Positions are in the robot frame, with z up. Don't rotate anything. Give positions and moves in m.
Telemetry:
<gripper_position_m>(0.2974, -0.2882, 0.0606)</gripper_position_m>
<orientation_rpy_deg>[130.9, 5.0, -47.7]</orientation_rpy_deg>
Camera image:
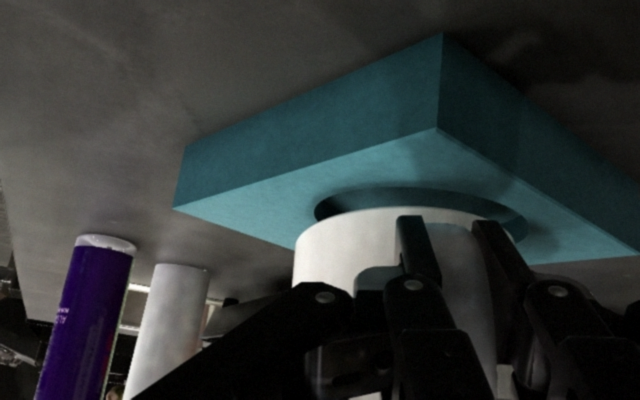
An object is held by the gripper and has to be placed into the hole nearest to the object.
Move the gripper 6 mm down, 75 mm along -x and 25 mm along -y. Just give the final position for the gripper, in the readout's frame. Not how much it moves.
(0.2224, -0.3132, 0.0546)
